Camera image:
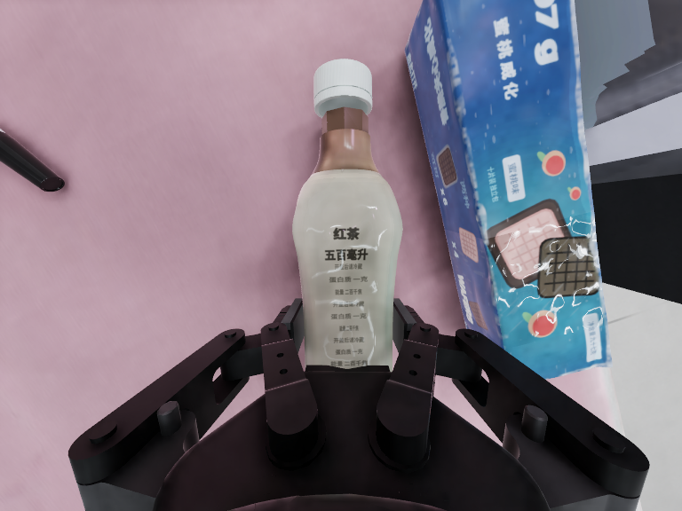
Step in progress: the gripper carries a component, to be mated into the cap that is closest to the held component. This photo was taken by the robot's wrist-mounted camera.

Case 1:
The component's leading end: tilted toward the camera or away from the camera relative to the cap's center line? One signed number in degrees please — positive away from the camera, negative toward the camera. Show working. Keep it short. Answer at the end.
If it were straight, the component would be seen about 68° from end-on
It's seen about 67° from end-on
Its back end leans 68 - 67 = 1° toward the camera, so its leading end points away from the camera
Answer: 1

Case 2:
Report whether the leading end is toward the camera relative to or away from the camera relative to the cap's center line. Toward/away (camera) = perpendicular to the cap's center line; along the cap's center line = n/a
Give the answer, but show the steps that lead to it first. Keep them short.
Leading end at (344, 118), cap at (343, 110)
Gap along the axis ≈ 3.0 mm
Pushed straight in, it lands at (344, 112)
Its miss has a component of 1.8 px away from the camera
Scale that way ≈ 0.85 px/mm
Offset = 1.8 / 0.85 = 2.1 mm
Answer: away

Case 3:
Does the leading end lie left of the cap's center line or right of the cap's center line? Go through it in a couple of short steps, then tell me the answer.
Leading end at (344, 118), cap at (343, 110)
Gap along the axis ≈ 3.0 mm
Pushed straight in, it lands at (344, 112)
Its miss has a component of 1.6 px right
Scale that way ≈ 1.84 px/mm
Offset = 1.6 / 1.84 = 0.9 mm
Answer: right

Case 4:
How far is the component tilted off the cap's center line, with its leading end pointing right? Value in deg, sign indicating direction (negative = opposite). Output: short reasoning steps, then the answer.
Leading end at (344, 118)
50 mm back along its center line: (345, 210)
If it were straight, that would be at (346, 210)
The difference has a component of 0.5 px left
At about 1.7 px/mm, that's 0.5 / 1.7 = 0.3 mm
Its back end leans asin(0.3 / 50) = 0° that way
Answer: 0

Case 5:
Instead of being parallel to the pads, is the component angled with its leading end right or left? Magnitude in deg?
0 degrees
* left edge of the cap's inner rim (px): (318, 111)
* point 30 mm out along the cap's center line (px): (344, 168)
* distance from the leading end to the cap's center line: 2.3 mm
